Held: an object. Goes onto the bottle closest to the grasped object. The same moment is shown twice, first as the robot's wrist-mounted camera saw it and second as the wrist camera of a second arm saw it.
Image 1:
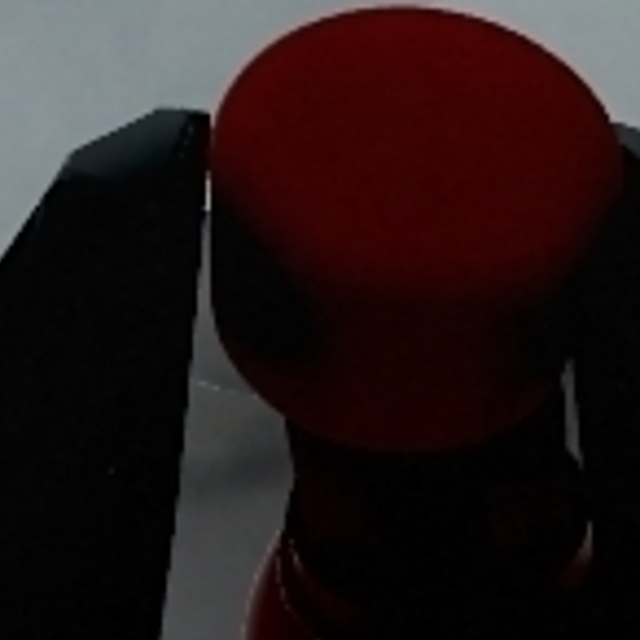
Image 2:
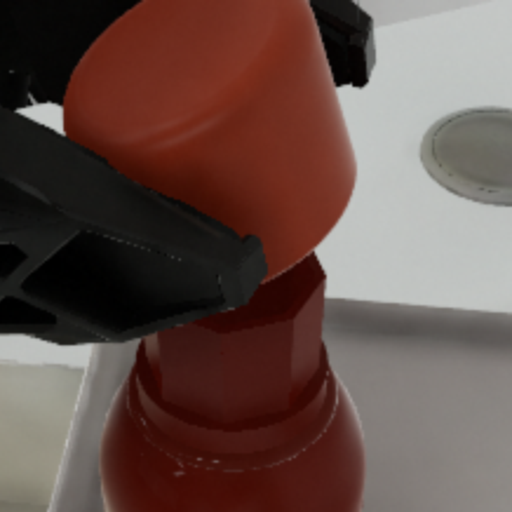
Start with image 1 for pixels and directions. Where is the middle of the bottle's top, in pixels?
(421,370)

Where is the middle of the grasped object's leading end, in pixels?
(392,296)

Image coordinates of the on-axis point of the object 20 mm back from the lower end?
(419,129)

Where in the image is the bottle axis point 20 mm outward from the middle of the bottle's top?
(398,170)

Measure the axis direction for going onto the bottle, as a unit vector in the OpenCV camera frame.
[0.15, 0.85, 0.51]

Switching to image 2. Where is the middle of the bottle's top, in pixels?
(232,269)

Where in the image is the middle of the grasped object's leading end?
(241,208)

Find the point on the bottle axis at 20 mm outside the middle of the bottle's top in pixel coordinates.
(231,115)

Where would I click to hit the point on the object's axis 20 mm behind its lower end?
(176,52)

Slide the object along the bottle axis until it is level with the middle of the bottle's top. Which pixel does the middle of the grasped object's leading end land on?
(241,262)

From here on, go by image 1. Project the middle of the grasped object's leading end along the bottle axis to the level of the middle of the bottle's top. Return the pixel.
(401,368)

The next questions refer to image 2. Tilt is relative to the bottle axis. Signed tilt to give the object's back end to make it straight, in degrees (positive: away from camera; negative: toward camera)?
+2°

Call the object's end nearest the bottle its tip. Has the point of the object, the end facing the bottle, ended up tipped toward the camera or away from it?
Away from it

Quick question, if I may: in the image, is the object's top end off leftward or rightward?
It is off 21° leftward.

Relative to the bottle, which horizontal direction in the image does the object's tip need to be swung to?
Left

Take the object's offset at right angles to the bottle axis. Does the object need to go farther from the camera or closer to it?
Closer to the camera, by 1.4 mm.

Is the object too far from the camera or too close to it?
Too far from the camera, by 1.4 mm.
